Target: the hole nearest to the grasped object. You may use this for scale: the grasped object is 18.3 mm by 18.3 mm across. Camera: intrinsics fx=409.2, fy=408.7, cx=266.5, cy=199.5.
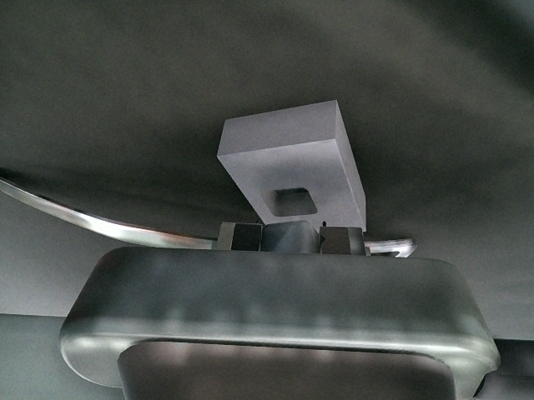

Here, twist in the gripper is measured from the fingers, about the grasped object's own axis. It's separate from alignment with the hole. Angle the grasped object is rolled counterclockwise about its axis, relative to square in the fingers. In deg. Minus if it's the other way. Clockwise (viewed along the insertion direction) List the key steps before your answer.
Across its leading end, its midline runs from (270, 231) to (315, 225)
Square in the fingers, that would run from (268, 227) to (316, 229)
So it's rolled about 22° counterclockwise
Answer: 22

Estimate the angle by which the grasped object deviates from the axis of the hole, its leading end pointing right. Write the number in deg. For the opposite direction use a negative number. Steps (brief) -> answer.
Leading end at (292, 228)
10 mm back along its center line: (291, 253)
If it were straight, that would be at (289, 253)
The difference has a component of 1.6 px right
At about 2.79 px/mm, that's 1.6 / 2.79 = 0.6 mm
Its back end leans asin(0.6 / 10) = 3° that way, so its leading end points left
Answer: -3

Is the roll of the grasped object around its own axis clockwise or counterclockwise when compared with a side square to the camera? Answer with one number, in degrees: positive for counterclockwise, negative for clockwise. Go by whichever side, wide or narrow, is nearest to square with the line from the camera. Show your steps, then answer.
Across its leading end, its midline runs from (270, 231) to (315, 225)
Square to the camera, that would run from (268, 227) to (316, 229)
So it's rolled about 22° counterclockwise
Answer: 22

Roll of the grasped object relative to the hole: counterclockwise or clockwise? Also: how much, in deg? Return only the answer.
4 deg counterclockwise

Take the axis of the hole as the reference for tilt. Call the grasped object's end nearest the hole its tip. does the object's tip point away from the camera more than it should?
no

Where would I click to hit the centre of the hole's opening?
(289, 203)

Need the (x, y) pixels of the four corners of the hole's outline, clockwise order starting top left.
(257, 192), (306, 186), (319, 213), (274, 217)

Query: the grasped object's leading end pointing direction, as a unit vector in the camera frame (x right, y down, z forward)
[0.06, -0.88, 0.47]

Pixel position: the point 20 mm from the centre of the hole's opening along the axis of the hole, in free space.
(284, 250)

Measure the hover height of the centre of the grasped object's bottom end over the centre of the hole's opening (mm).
10.8

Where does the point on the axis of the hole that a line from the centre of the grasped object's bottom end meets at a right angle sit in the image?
(286, 227)

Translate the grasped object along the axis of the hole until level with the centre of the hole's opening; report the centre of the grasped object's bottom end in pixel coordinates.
(294, 203)

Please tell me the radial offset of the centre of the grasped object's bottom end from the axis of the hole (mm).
2.1
